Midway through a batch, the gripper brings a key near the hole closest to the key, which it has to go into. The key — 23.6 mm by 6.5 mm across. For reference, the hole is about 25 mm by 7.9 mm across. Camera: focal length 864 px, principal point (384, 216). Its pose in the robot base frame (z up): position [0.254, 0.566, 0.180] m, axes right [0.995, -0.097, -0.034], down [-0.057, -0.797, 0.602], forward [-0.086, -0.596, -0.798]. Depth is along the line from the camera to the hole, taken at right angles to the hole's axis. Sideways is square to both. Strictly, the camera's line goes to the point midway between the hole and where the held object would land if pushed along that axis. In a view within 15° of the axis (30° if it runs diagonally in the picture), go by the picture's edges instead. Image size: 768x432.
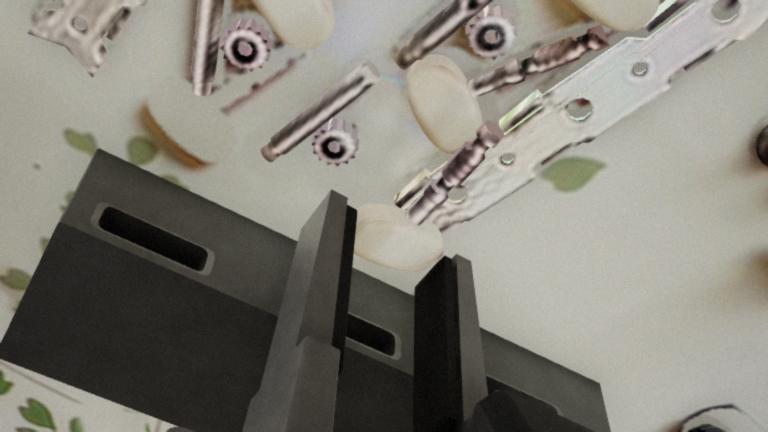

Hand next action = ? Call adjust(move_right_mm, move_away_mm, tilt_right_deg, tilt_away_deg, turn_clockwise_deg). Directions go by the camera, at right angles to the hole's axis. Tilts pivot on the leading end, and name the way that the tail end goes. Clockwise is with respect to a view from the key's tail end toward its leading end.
adjust(5.2, 2.7, -3, 0, 14)
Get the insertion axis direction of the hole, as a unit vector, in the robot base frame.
[-0.60, -0.80, 0.00]
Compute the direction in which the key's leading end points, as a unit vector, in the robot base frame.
[-0.64, -0.77, -0.02]
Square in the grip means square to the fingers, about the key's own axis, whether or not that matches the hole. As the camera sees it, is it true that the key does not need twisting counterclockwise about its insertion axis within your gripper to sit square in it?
Yes
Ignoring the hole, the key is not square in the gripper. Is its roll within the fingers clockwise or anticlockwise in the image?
Anticlockwise
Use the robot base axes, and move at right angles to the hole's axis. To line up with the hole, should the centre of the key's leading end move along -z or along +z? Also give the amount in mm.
0.6 mm -z
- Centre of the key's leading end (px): (377, 257)
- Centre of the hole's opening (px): (350, 326)
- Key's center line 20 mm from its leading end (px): (429, 199)
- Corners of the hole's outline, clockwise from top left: (306, 294), (395, 334), (394, 358), (303, 317)
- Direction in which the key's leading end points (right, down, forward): [-0.56, 0.64, 0.53]
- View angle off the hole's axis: 51°
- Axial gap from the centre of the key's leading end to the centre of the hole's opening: 22.3 mm
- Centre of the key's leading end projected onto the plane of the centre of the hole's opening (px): (329, 318)
